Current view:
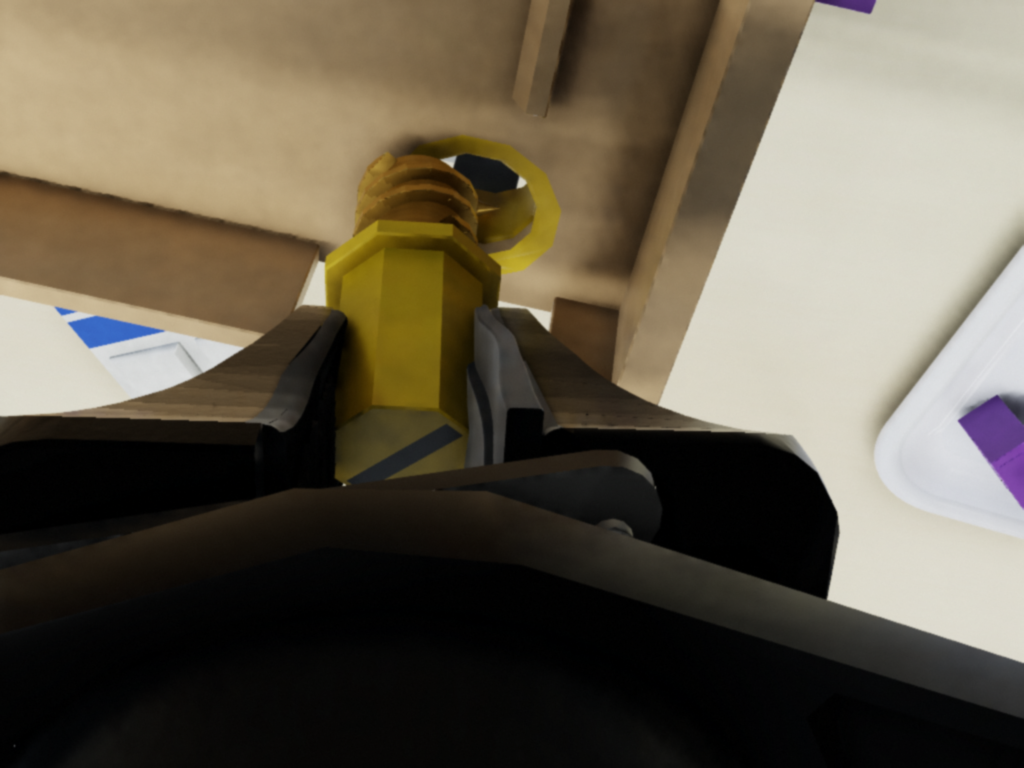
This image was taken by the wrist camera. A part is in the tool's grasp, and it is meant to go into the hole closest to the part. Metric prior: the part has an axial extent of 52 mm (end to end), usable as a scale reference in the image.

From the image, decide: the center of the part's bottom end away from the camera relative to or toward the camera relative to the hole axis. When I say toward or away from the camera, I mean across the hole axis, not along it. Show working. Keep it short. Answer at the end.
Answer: Leading end at (418, 190), hole at (473, 209)
Gap along the axis ≈ 3.7 mm
Pushed straight in, it lands at (422, 176)
Its miss has a component of 17.4 px toward the camera
Scale that way ≈ 5.08 px/mm
Offset = 17.4 / 5.08 = 3.4 mm
Answer: toward
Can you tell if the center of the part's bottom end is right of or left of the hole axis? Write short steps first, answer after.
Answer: Leading end at (418, 190), hole at (473, 209)
Gap along the axis ≈ 3.7 mm
Pushed straight in, it lands at (422, 176)
Its miss has a component of 57.9 px left
Scale that way ≈ 6.42 px/mm
Offset = 57.9 / 6.42 = 9.0 mm
Answer: left
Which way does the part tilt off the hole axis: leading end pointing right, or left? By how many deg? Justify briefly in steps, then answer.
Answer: Leading end at (418, 190)
50 mm back along its center line: (404, 444)
If it were straight, that would be at (341, 431)
The difference has a component of 64.0 px right
At about 8.1 px/mm, that's 64.0 / 8.1 = 7.9 mm
Its back end leans asin(7.9 / 50) = 9° that way, so its leading end points left
Answer: 9° left
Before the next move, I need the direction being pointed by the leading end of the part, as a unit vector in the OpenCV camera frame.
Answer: [-0.02, -0.74, 0.67]
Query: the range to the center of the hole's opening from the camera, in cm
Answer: 18.9 cm
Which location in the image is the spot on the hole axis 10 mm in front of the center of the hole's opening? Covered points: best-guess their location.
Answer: (463, 249)
